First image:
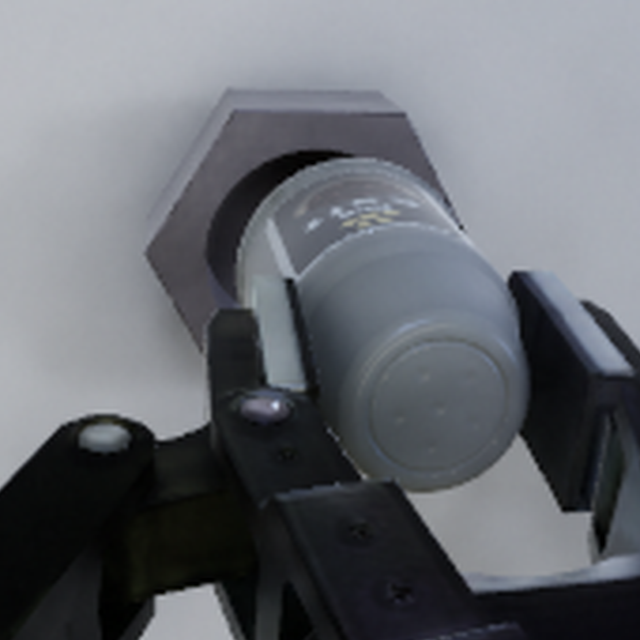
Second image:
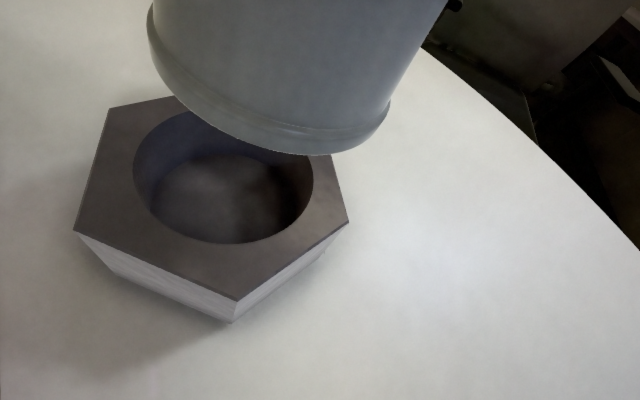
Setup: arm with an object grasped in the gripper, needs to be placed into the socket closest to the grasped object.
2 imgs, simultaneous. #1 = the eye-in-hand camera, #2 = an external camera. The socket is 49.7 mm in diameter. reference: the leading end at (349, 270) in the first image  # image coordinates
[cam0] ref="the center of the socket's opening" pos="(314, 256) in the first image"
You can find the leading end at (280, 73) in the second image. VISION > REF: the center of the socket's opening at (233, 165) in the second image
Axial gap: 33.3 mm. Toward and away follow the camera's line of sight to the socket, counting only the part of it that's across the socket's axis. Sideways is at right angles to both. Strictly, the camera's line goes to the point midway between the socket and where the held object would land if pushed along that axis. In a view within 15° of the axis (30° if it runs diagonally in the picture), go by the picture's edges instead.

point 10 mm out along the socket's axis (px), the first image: (319, 270)
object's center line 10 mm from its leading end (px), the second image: (294, 21)
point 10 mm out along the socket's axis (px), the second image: (234, 142)
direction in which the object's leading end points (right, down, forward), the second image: [-0.35, 0.52, 0.78]
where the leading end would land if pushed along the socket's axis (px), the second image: (259, 172)
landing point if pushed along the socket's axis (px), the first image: (325, 224)

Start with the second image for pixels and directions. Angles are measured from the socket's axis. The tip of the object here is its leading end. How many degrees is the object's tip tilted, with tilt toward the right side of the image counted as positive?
-3°

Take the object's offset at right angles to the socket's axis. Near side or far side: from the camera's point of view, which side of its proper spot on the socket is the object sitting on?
Near side
